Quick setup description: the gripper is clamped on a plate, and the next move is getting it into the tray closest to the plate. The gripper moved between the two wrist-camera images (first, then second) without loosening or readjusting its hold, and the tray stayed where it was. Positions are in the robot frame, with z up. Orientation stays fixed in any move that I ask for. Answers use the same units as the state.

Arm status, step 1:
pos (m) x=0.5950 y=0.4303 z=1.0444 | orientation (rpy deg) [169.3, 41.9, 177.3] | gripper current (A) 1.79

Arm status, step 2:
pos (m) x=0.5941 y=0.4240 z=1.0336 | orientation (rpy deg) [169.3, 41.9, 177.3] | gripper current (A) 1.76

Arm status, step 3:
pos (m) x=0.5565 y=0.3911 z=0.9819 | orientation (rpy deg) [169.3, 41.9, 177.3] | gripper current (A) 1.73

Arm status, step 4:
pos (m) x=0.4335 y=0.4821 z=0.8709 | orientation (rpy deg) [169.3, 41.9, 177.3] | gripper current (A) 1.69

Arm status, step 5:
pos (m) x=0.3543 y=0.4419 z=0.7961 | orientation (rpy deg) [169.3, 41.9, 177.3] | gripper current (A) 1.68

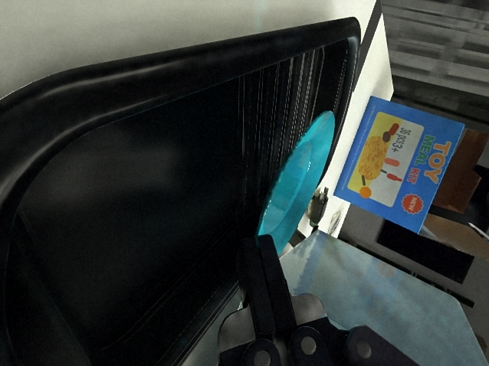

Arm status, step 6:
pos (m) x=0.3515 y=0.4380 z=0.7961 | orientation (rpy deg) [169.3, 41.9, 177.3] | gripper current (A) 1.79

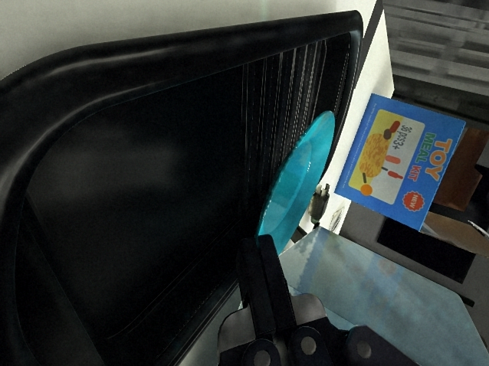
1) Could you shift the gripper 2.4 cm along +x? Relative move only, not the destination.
x=0.0240 y=0.0000 z=0.0000
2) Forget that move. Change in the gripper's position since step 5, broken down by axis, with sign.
x=-0.0028 y=-0.0039 z=0.0000
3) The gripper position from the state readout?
x=0.3515 y=0.4380 z=0.7961
